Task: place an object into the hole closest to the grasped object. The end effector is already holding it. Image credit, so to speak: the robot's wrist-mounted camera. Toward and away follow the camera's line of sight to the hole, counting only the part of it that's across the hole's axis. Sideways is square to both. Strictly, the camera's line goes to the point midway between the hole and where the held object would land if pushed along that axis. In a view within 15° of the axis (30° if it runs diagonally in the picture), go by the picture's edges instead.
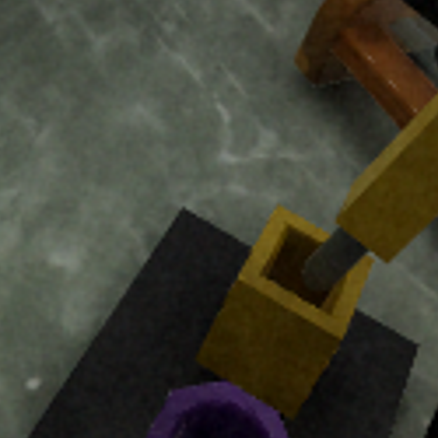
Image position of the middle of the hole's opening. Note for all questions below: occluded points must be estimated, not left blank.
(308, 268)
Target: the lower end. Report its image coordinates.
(312, 281)
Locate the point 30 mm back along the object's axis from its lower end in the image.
(390, 201)
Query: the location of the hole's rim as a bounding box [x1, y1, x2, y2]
[262, 225, 352, 313]
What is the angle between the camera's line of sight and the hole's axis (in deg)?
45 deg
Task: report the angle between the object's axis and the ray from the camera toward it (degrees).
49 deg
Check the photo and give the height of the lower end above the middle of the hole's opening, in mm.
2.3 mm
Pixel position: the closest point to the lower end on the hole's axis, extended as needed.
(312, 261)
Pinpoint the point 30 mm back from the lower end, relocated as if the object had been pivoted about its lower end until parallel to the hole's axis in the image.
(364, 189)
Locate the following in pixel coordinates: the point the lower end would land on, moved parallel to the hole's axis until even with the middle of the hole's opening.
(308, 287)
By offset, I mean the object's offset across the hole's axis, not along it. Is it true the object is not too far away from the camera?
Yes
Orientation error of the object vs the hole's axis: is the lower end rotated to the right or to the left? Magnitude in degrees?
Left, 11 deg
